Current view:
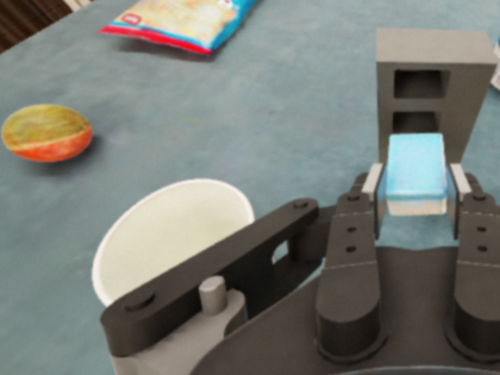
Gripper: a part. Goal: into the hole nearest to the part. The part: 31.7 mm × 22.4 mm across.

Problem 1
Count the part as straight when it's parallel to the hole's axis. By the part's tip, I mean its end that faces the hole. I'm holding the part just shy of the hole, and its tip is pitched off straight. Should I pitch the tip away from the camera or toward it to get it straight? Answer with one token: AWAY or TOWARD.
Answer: TOWARD
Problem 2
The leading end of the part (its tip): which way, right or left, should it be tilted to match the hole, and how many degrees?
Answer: Left, 4°
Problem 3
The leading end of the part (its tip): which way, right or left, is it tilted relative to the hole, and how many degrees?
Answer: Right, 4°
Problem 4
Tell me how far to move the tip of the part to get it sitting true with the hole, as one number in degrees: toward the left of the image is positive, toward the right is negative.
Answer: 4°
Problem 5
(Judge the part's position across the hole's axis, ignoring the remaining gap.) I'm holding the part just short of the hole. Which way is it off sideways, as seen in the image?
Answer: Left.
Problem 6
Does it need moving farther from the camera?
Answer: Yes.
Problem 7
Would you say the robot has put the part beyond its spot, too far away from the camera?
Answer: No
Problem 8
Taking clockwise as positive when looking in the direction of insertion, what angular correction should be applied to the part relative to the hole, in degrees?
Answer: 7°
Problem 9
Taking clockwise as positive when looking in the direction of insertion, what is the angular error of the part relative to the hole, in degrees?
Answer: -7°
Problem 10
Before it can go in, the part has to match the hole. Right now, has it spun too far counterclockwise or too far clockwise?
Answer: counterclockwise
